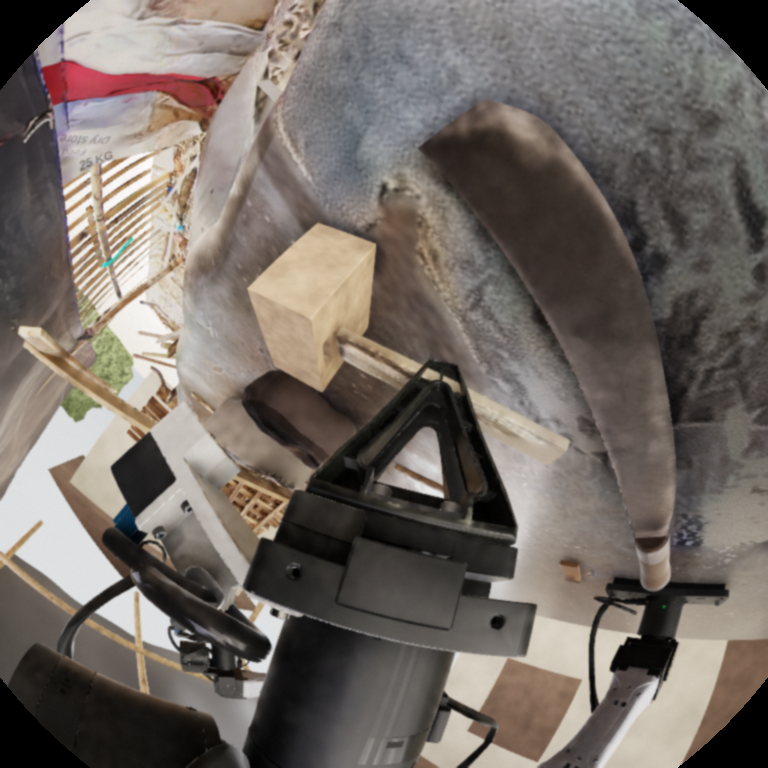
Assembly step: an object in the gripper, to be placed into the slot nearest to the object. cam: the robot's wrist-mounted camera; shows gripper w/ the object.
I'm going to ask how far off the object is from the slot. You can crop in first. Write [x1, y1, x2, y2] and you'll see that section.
[300, 290, 440, 430]
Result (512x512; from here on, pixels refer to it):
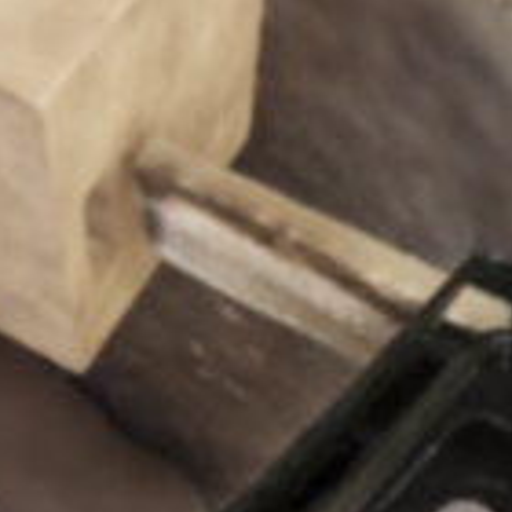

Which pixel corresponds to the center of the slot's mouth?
[100, 230]

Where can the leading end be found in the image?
[152, 198]

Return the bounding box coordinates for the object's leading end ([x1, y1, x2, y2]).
[131, 137, 172, 252]

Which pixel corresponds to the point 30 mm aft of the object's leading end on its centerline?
[352, 298]

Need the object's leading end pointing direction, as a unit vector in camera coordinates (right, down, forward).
[-0.86, -0.44, 0.25]

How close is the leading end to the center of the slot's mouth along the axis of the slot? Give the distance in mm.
4.3 mm

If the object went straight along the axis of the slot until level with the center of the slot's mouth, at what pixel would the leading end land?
[125, 185]

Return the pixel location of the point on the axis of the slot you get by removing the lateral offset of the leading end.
[128, 245]

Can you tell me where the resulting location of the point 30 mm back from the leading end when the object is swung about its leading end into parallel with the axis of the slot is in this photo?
[356, 302]

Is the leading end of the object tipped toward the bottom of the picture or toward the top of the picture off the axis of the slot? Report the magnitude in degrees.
0°

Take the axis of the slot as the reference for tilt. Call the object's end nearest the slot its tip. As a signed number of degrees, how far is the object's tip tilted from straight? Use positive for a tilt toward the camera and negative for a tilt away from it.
-7°

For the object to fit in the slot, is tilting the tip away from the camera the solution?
No

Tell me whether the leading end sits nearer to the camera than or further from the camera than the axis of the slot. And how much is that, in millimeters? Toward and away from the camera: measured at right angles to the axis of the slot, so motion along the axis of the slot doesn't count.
further, 0.2 mm

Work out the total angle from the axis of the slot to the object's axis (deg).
7°
